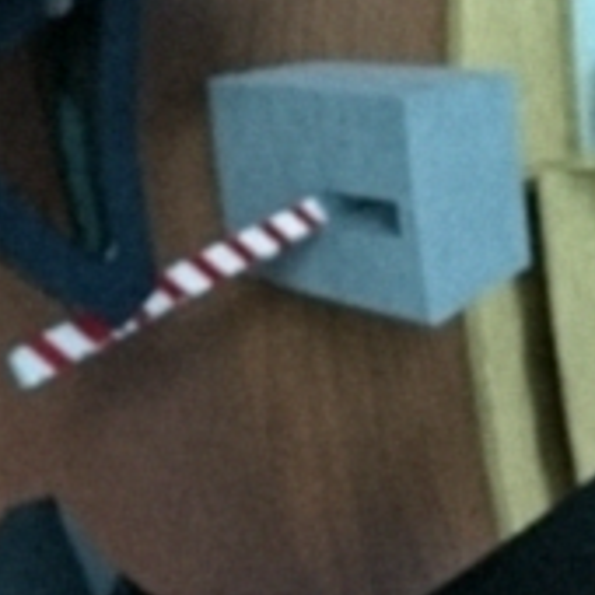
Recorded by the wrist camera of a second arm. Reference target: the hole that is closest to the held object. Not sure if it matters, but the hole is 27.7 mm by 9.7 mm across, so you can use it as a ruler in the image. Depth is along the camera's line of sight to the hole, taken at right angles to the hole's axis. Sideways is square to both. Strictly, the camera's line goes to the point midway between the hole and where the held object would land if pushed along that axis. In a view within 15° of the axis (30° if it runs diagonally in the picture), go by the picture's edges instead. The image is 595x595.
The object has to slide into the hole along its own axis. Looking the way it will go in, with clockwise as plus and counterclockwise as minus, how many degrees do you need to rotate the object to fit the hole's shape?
+29.2°
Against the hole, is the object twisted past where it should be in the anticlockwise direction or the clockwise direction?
anticlockwise
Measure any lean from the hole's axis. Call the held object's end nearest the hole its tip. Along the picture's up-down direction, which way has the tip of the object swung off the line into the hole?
Upward
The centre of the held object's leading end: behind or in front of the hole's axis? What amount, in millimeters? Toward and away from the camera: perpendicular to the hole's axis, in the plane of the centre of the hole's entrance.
Behind, 13.8 mm
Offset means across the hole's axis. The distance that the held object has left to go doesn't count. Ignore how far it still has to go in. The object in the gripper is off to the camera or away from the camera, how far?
Away from the camera, 13.8 mm.
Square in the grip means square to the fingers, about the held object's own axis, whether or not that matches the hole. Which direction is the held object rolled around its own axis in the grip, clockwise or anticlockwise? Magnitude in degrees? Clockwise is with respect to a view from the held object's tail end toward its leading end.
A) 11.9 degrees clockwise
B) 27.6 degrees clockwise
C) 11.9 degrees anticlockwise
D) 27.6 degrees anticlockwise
D
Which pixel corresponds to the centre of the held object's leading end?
(316, 214)
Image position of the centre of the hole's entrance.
(360, 213)
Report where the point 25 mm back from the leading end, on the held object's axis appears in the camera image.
(251, 249)
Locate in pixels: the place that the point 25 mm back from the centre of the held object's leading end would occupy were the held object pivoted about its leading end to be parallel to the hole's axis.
(248, 239)
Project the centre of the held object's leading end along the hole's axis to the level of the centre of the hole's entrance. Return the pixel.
(324, 212)
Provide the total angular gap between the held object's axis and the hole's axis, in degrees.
5.7 degrees
